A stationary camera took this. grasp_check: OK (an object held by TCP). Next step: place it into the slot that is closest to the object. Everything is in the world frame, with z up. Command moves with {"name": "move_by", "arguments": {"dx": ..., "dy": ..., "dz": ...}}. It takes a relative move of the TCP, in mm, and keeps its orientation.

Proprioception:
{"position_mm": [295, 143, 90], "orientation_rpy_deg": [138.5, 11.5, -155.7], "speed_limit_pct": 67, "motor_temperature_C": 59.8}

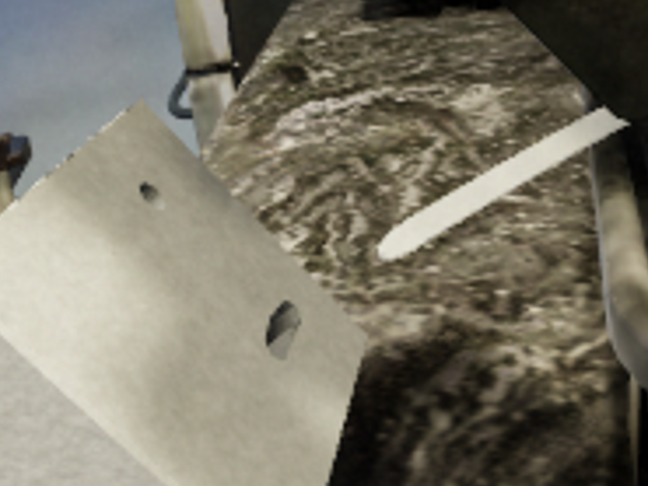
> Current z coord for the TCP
90 mm
